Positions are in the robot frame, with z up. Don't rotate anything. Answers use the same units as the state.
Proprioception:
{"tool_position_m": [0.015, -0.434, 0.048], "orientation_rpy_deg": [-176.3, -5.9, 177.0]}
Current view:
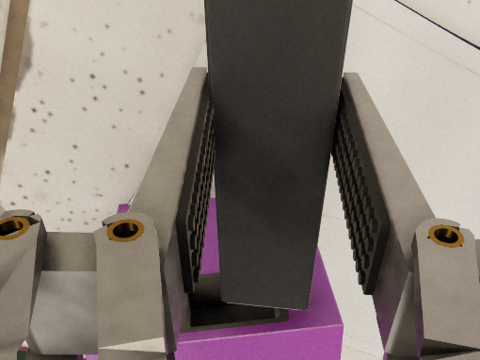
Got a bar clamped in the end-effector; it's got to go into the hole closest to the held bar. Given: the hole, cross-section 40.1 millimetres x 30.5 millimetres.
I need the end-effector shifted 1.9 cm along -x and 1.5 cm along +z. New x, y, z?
[-0.004, -0.434, 0.063]
